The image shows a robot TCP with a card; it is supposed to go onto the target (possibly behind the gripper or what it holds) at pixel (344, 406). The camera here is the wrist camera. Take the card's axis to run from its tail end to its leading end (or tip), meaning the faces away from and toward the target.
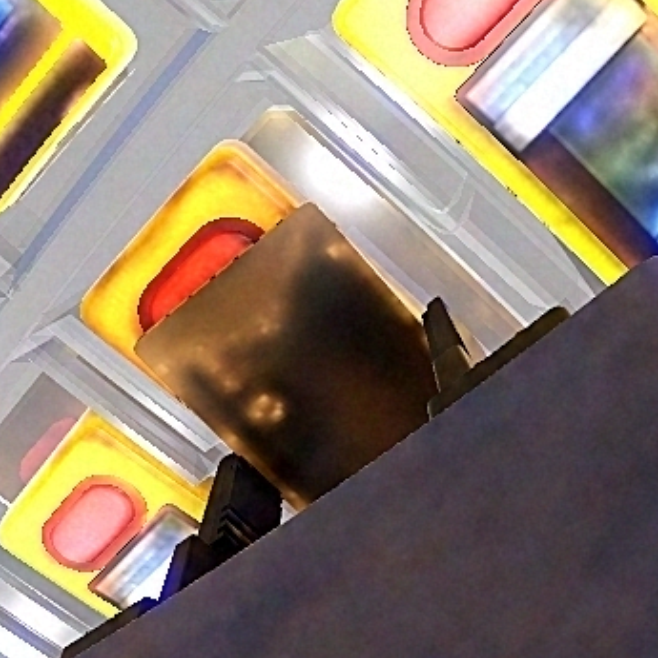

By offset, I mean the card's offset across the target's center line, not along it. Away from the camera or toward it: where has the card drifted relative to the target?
Toward it
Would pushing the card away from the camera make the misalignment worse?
No
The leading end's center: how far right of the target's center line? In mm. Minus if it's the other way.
-0.3
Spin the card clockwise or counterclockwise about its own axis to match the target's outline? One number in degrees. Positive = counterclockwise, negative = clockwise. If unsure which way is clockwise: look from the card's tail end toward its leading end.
7
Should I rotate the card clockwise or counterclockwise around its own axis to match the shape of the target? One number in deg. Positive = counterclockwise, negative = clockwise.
7
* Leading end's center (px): [343, 407]
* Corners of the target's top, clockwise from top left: [222, 141], [597, 481], [438, 603], [69, 315]
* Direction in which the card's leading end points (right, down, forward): [0.03, -0.34, 0.94]
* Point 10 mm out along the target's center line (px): [344, 427]
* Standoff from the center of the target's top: 8.6 mm
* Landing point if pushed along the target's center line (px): [344, 390]
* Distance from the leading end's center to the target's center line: 4.5 mm
